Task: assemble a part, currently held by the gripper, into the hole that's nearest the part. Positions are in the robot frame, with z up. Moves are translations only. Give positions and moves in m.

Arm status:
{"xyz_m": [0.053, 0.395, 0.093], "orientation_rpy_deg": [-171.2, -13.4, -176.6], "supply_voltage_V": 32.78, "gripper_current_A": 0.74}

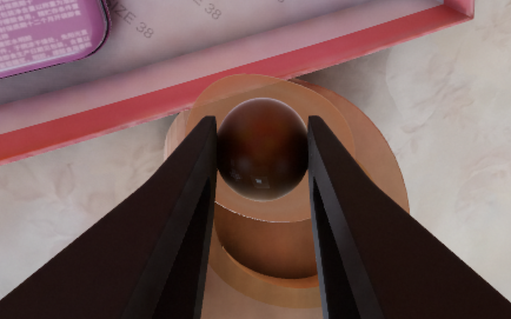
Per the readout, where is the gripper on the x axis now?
0.053 m
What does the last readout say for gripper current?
0.74 A
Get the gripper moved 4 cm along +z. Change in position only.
[0.000, 0.000, 0.040]
